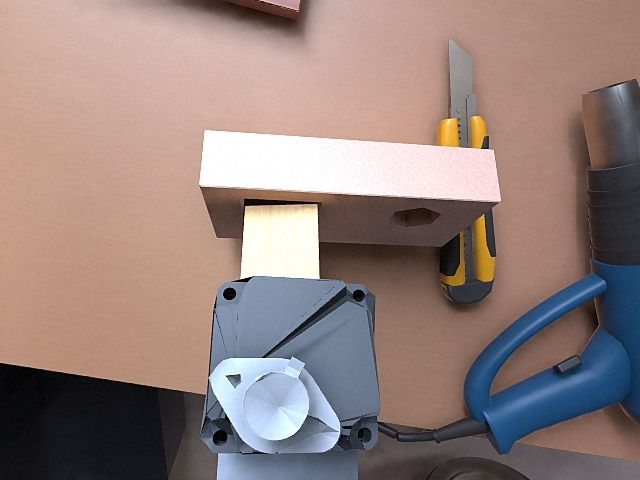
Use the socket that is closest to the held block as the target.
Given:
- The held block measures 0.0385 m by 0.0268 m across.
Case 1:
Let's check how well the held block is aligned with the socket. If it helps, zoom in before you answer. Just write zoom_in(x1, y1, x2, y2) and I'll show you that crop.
zoom_in(220, 180, 370, 330)
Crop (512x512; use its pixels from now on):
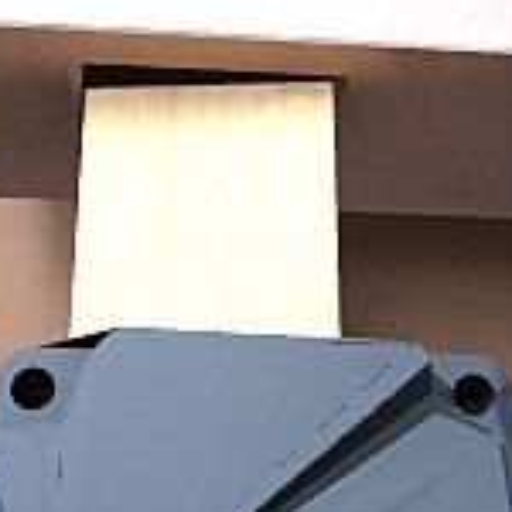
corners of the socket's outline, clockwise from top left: [67, 62], [349, 76], [326, 147], [77, 136]

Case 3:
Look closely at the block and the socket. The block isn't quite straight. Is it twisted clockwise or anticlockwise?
anticlockwise

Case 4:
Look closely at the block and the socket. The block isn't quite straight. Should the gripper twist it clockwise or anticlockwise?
clockwise
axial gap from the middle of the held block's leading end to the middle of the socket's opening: 3.4 mm

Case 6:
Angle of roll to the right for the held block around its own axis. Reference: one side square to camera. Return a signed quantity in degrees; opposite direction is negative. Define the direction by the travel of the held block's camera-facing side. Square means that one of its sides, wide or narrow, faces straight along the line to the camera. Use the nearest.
-5
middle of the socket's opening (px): [206, 107]
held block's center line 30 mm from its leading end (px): [213, 295]
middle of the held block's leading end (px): [216, 127]
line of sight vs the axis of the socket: 68°
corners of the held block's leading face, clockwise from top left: [85, 86], [332, 80], [335, 163], [111, 170]
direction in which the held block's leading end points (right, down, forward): [-0.03, -0.89, 0.46]
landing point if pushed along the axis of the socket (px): [217, 107]

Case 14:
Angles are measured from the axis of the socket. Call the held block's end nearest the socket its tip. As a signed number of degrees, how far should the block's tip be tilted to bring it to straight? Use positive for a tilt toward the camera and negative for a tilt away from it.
+9°

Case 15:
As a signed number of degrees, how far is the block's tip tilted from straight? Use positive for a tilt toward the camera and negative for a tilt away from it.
-9°
